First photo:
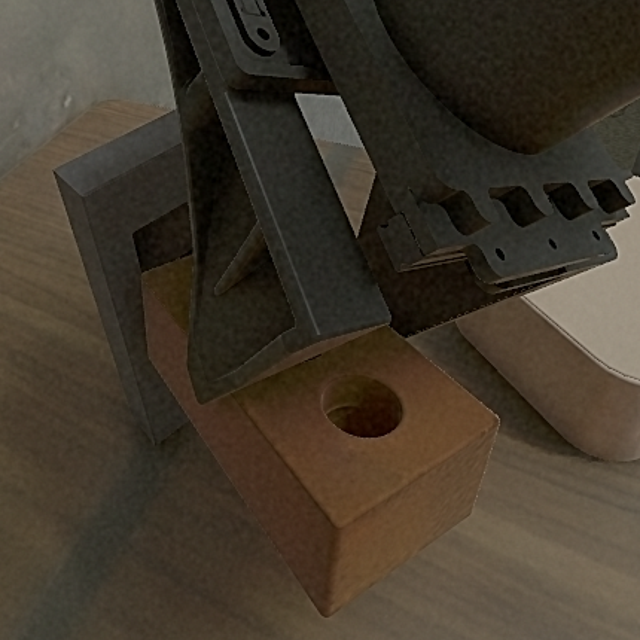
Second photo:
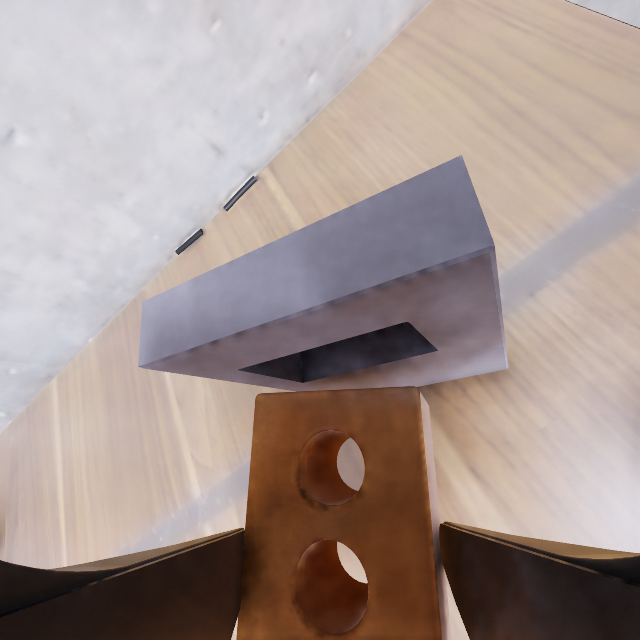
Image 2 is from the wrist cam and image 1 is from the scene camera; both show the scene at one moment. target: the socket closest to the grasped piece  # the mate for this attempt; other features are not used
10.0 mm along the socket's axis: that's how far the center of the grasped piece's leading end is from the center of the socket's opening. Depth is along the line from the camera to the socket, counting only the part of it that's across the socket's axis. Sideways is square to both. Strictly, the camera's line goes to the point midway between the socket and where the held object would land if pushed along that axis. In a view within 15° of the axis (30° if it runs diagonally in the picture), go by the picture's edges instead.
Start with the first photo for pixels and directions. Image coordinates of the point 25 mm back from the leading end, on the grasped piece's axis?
(245, 331)
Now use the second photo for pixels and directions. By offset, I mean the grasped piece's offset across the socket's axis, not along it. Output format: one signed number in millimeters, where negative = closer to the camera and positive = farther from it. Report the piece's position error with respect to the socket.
17
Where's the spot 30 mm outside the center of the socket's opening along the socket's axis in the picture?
(357, 458)
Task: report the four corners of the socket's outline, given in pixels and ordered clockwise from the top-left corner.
(236, 369), (407, 321), (438, 350), (303, 382)
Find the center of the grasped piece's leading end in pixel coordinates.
(347, 397)
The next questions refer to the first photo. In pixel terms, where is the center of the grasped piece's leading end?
(208, 290)
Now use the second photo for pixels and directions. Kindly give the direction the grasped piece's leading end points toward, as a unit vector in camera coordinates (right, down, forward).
[0.01, -0.94, 0.35]
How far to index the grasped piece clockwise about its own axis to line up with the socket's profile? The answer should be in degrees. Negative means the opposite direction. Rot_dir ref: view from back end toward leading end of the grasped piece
-8
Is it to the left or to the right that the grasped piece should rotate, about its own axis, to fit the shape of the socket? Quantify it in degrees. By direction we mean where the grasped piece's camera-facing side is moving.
8 deg left
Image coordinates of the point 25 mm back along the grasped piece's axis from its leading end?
(348, 473)
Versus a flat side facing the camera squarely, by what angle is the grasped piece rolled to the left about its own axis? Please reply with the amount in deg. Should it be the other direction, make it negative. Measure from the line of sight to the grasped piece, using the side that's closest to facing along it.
16
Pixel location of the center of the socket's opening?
(342, 359)
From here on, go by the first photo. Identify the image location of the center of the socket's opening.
(202, 237)
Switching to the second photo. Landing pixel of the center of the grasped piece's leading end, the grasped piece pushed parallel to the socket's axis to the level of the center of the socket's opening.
(343, 370)
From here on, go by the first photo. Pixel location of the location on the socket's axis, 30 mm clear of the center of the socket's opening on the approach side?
(255, 279)
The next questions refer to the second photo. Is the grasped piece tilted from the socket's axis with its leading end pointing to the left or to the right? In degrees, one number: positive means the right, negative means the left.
8
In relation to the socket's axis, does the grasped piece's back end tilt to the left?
Yes
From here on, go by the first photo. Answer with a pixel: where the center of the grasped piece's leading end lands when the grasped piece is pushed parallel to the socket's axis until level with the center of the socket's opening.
(192, 275)
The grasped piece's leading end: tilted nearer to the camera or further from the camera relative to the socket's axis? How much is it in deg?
7 deg further
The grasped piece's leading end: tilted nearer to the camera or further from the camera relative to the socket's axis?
Further
